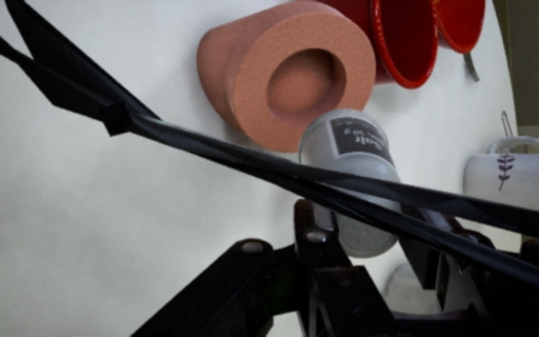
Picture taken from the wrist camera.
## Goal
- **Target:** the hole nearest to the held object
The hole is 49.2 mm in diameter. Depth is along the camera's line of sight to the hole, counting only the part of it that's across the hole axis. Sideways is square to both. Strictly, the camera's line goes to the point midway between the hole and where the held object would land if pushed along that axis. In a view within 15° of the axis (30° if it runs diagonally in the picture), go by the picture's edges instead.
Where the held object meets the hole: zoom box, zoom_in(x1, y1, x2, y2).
zoom_in(210, 0, 530, 320)
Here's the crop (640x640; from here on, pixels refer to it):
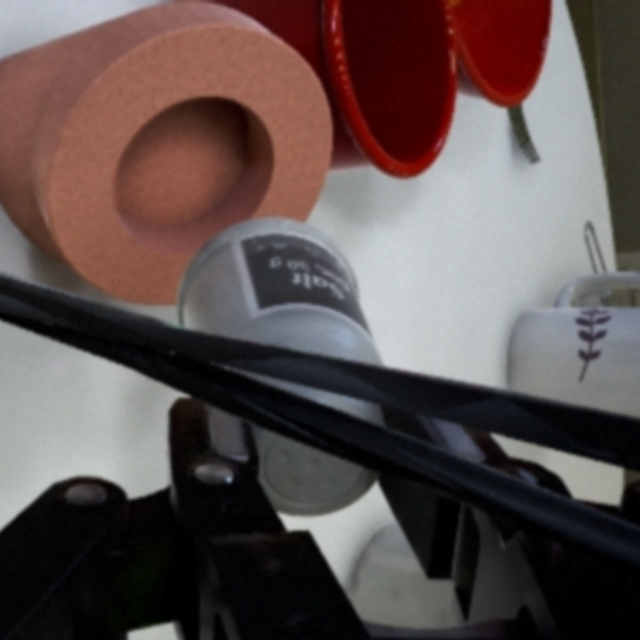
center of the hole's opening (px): (195, 179)
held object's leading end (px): (265, 299)
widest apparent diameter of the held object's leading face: 179 px
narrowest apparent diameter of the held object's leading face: 158 px
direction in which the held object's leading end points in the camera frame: [0.03, -0.46, 0.89]
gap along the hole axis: 42.5 mm
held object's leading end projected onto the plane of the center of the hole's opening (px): (204, 220)
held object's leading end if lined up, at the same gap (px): (257, 256)
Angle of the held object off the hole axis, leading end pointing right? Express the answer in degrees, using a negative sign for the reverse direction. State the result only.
9
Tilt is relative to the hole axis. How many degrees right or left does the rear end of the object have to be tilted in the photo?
9° right.
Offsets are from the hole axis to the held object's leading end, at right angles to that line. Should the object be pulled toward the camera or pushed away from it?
pulled
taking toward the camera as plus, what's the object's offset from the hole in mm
-13.5 mm
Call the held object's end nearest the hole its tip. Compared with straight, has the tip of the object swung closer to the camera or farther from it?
farther
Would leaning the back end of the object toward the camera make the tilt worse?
Yes
